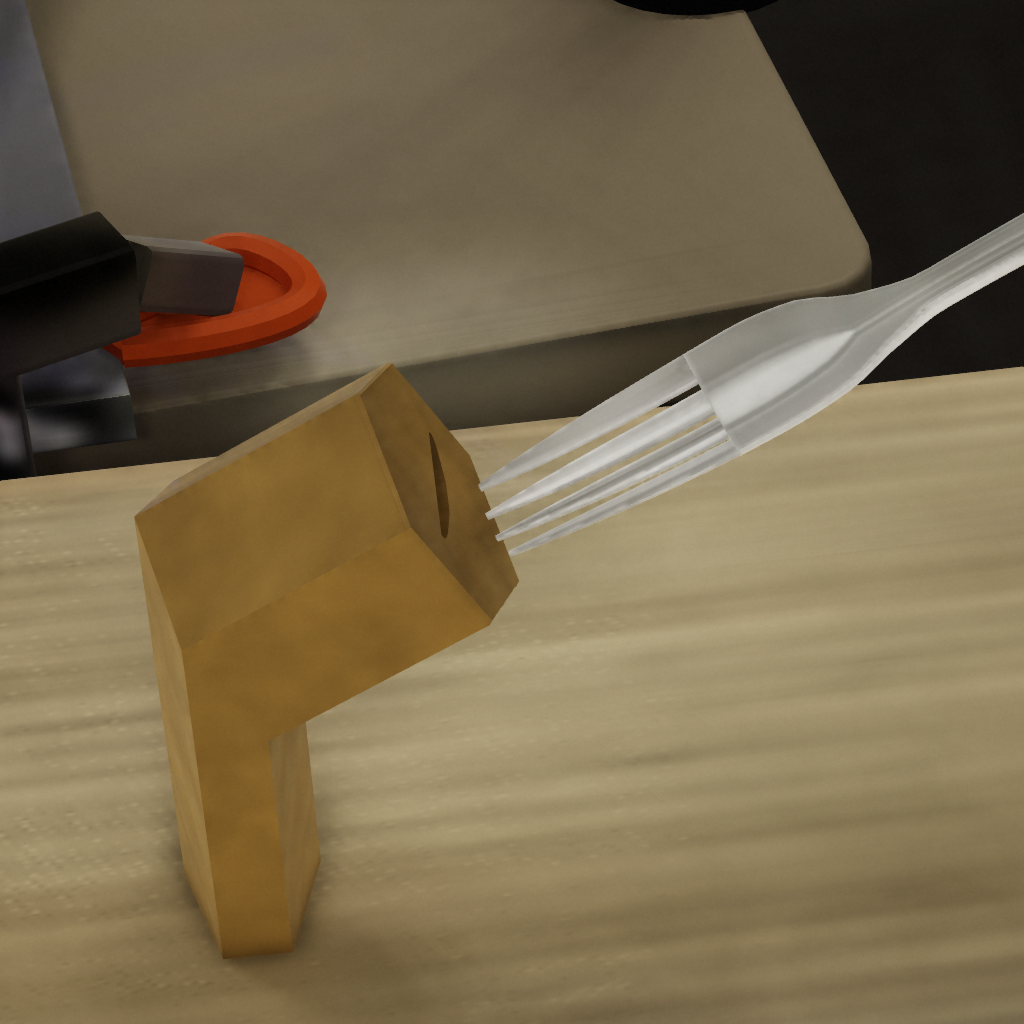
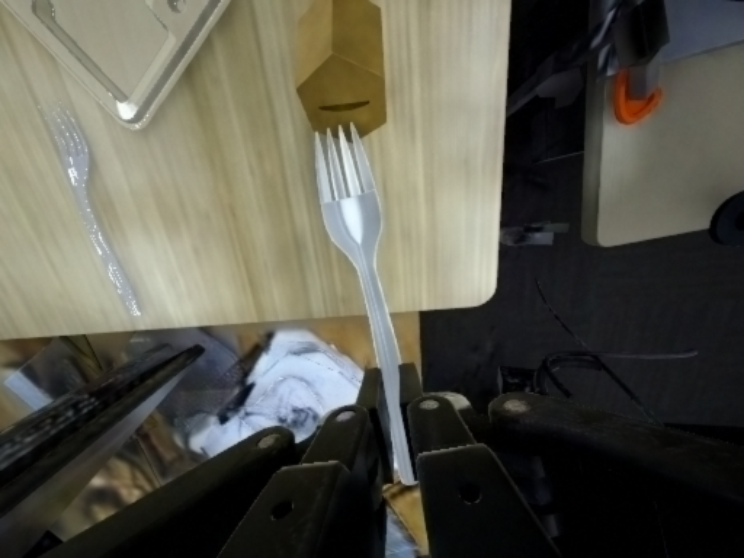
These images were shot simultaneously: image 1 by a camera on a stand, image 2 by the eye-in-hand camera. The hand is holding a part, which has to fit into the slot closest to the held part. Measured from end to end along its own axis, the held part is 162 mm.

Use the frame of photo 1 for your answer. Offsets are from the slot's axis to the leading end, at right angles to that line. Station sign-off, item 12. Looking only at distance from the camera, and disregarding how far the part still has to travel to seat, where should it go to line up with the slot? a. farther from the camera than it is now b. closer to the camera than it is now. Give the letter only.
a
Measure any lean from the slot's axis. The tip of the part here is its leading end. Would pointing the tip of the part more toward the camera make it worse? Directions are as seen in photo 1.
Yes
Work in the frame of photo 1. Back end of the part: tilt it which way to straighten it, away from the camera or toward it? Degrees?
Toward the camera, 13°
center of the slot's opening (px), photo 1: [441, 490]
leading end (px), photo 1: [490, 525]
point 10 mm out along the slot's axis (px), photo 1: [500, 458]
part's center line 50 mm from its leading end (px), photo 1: [803, 361]
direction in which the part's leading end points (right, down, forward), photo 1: [-0.88, 0.46, 0.05]
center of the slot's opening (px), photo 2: [344, 107]
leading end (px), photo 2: [333, 126]
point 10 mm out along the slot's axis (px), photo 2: [344, 125]
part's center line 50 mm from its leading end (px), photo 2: [355, 227]
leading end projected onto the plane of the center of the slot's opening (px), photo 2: [333, 118]
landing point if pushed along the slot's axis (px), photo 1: [463, 540]
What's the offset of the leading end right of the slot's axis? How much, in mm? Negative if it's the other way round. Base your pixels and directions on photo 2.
-5
